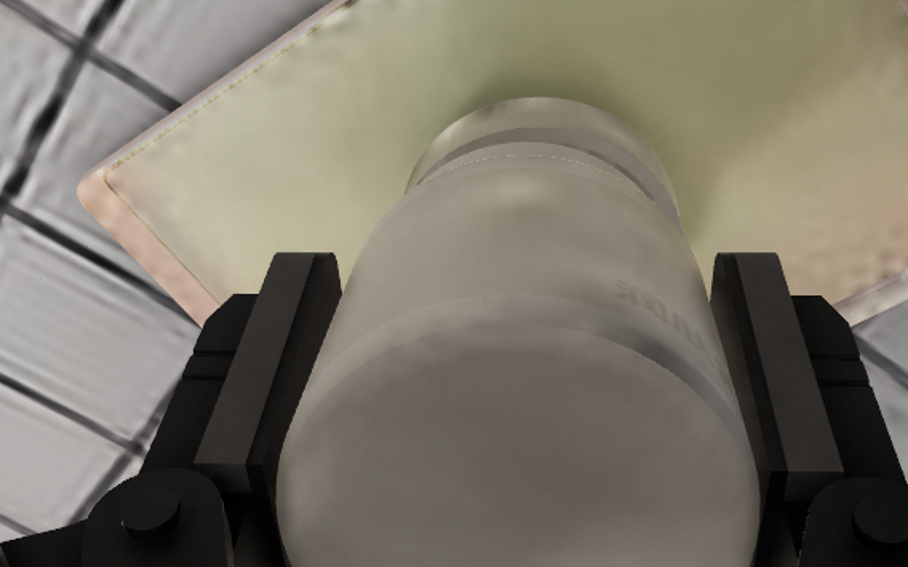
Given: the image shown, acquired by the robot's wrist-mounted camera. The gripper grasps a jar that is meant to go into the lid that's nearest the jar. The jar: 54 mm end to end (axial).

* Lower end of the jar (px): (527, 280)
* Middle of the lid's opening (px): (538, 261)
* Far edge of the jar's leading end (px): (525, 402)
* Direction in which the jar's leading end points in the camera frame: [0.05, -0.42, 0.90]
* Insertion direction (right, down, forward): [0.04, -0.50, 0.86]
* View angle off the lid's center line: 30.8°
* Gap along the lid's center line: 17 mm
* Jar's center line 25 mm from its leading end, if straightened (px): (524, 388)
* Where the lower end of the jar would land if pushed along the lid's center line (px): (529, 222)

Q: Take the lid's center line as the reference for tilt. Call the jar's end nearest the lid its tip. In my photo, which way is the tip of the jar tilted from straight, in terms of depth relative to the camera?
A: Away from the camera

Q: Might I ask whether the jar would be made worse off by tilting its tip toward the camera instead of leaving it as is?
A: No

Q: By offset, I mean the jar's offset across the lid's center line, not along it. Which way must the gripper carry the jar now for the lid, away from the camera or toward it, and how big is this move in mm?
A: Away from the camera, 7 mm.

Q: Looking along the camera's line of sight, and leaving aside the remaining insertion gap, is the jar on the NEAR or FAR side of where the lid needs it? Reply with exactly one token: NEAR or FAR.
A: NEAR

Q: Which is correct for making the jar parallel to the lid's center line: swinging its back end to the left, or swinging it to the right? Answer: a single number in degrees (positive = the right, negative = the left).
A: 0.6
